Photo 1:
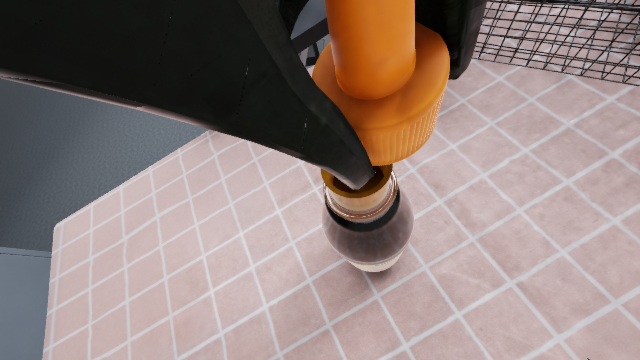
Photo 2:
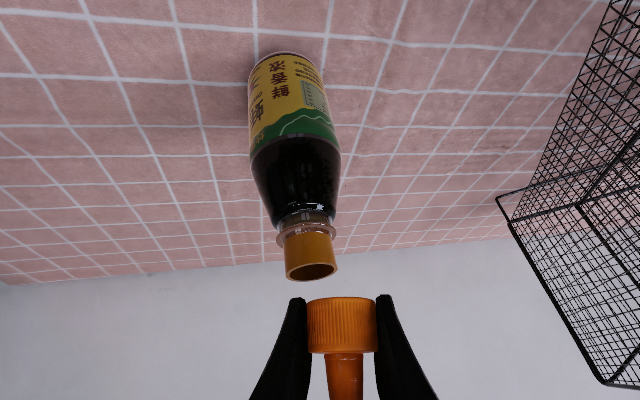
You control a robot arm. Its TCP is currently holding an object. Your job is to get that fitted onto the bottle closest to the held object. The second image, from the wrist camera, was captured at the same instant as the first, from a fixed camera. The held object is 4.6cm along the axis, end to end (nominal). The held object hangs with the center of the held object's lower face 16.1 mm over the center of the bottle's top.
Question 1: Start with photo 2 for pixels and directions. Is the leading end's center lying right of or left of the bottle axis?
right
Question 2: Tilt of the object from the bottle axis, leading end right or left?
right
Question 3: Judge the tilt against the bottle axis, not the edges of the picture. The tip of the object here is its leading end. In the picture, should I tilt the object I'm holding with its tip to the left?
Yes
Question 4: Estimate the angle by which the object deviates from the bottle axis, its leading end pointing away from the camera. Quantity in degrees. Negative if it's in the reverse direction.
-3
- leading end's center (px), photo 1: (378, 116)
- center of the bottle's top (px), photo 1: (355, 164)
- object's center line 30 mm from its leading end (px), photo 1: (367, 25)
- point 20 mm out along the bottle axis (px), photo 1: (348, 130)
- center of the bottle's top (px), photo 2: (311, 272)
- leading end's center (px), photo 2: (340, 303)
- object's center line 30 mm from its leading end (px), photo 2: (344, 381)
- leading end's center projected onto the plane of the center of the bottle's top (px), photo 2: (334, 269)
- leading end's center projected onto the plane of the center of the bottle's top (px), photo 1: (378, 145)
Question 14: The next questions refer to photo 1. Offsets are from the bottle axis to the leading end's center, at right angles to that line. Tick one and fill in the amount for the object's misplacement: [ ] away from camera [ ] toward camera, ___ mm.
Away from camera, 6.5 mm
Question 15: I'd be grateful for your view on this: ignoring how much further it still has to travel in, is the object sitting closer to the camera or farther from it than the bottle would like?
farther
